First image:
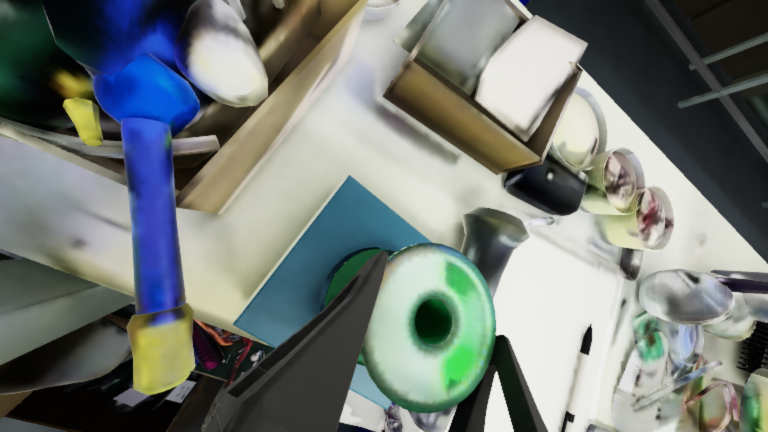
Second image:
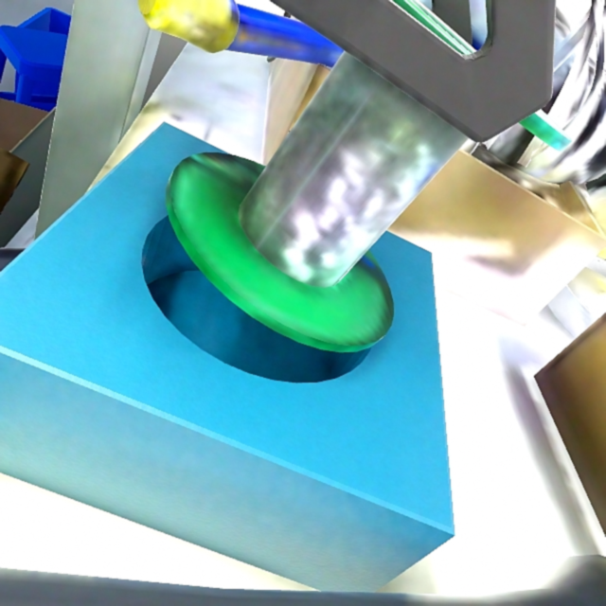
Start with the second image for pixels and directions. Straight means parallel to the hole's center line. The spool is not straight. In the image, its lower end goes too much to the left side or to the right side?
left
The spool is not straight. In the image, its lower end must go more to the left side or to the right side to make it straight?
right
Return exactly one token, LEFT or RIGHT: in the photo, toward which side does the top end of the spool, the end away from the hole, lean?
RIGHT
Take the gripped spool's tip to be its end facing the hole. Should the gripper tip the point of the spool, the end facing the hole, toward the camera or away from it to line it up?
Away from it
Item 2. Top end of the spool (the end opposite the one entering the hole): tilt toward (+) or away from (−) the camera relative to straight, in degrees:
-4°
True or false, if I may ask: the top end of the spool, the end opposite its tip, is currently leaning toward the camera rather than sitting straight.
False
